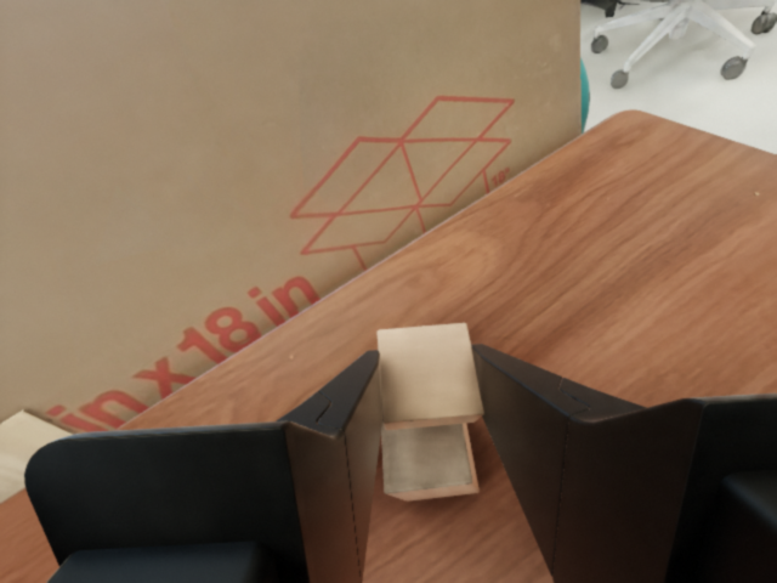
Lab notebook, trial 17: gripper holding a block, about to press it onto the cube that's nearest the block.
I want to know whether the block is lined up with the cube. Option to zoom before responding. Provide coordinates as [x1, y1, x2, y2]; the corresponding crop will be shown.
[290, 260, 590, 560]
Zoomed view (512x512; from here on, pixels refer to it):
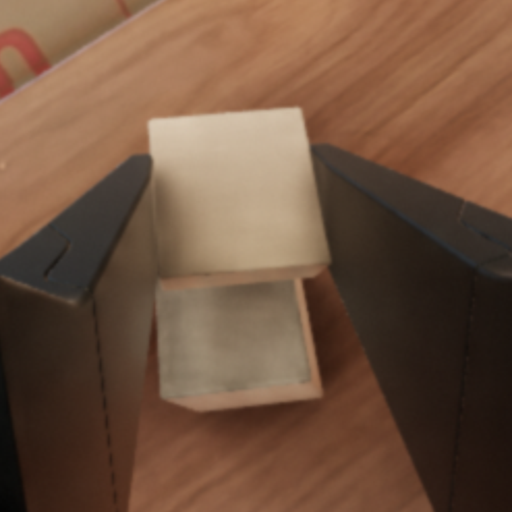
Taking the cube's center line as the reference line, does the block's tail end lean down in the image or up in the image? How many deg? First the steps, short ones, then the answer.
Leading end at (229, 208)
10 mm back along its center line: (232, 195)
If it were straight, that would be at (219, 189)
The difference has a component of 5.7 px down in the image
At about 5.2 px/mm, that's 5.7 / 5.2 = 1.1 mm
Its tail end leans asin(1.1 / 10) = 6° that way, so its leading end points up in the image
So: down, 6°
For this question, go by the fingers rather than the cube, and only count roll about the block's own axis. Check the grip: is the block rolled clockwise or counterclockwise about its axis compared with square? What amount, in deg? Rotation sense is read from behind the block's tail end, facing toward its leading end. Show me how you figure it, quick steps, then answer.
Across its leading end, its midline runs from (156, 215) to (301, 202)
Square in the fingers, that would run from (156, 212) to (302, 204)
So it's rolled about 2° counterclockwise
So: counterclockwise, 2°
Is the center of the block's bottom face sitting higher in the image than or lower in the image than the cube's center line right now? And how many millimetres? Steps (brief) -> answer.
Leading end at (229, 208), cube at (224, 307)
Gap along the axis ≈ 10.4 mm
Pushed straight on, it lands at (238, 226)
Its miss has a component of 80.3 px up in the image
Scale that way ≈ 5.02 px/mm
Offset = 80.3 / 5.02 = 16.0 mm
So: higher, 16.0 mm
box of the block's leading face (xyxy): [151, 135, 316, 291]
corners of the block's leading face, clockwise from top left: (151, 147), (289, 135), (316, 278), (161, 291)
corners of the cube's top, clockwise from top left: (152, 244), (284, 224), (313, 384), (158, 400)
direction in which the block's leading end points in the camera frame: [0.03, 0.49, 0.87]
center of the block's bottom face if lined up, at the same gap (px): (214, 295)
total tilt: 15°
